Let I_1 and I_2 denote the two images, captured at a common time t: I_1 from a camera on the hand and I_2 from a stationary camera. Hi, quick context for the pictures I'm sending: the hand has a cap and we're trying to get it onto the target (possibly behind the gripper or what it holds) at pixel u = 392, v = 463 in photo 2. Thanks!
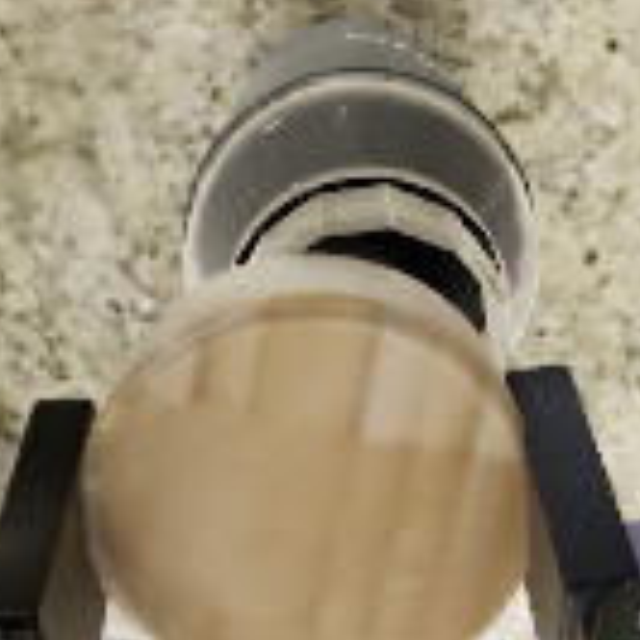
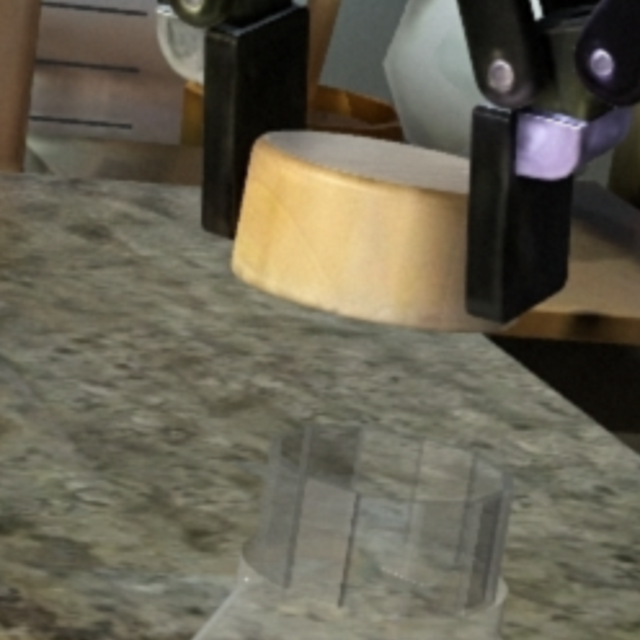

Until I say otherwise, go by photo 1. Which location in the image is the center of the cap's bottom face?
(313, 444)
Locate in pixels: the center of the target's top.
(372, 356)
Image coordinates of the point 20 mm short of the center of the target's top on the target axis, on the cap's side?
(378, 409)
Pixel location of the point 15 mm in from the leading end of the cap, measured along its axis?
(310, 492)
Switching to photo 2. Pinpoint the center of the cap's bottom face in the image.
(373, 295)
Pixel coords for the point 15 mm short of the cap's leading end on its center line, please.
(390, 209)
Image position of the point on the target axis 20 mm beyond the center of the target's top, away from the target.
(410, 351)
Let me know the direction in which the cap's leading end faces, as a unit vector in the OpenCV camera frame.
[-0.19, 0.95, 0.23]
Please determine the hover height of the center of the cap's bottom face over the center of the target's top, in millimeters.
27.7
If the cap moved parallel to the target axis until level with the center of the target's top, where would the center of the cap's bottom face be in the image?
(348, 450)
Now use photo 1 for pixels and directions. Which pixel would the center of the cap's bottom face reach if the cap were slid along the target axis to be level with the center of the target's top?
(315, 366)
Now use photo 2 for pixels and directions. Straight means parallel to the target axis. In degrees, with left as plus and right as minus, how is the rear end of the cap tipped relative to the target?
-1.6°
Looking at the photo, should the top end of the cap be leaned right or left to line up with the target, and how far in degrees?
Left, 1.6°
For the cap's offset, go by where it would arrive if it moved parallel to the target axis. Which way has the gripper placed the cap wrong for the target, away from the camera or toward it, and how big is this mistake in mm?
Away from the camera, 3.7 mm.
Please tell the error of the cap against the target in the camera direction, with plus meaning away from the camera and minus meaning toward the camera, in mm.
+3.7 mm
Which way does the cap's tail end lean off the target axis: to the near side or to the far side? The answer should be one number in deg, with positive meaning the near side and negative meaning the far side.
-2.9
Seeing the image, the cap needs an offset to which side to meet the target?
The right
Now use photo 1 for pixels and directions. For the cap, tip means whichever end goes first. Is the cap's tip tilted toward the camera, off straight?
No.
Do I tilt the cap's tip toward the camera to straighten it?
Yes.
